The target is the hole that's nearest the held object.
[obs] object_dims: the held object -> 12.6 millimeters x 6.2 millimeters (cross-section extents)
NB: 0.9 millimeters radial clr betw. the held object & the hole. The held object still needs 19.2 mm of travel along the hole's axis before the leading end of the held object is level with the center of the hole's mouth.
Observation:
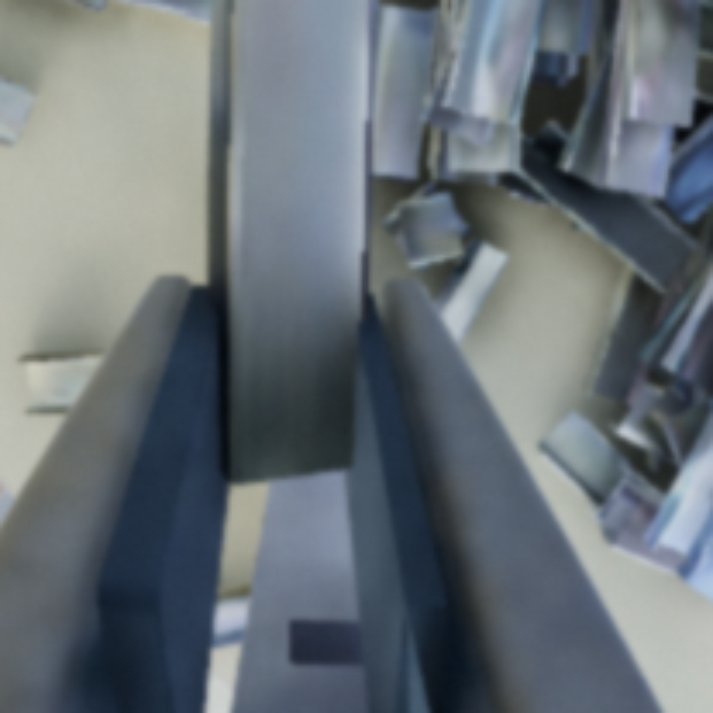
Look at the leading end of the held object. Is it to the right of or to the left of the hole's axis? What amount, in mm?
8 mm left
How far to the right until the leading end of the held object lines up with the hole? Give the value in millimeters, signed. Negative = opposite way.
8
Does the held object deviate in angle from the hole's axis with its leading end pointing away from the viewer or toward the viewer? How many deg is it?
0°
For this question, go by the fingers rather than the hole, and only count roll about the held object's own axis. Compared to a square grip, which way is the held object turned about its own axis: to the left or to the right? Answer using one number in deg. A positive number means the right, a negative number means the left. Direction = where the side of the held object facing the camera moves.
23
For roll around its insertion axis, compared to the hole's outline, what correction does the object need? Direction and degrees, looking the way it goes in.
Clockwise 26°
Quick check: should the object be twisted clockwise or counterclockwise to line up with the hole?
clockwise
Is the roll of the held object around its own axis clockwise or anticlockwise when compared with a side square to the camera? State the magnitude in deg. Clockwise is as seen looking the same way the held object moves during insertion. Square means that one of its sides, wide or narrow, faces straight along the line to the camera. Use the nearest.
23° anticlockwise
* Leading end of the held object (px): (287, 463)
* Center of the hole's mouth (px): (361, 643)
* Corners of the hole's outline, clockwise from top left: (289, 619), (429, 622), (438, 666), (286, 663)
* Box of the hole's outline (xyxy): [286, 619, 438, 666]
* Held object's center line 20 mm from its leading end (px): (289, 240)
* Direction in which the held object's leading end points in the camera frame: [-0.02, 0.99, 0.15]
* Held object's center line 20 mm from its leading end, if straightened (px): (293, 240)
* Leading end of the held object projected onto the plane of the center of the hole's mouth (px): (284, 641)
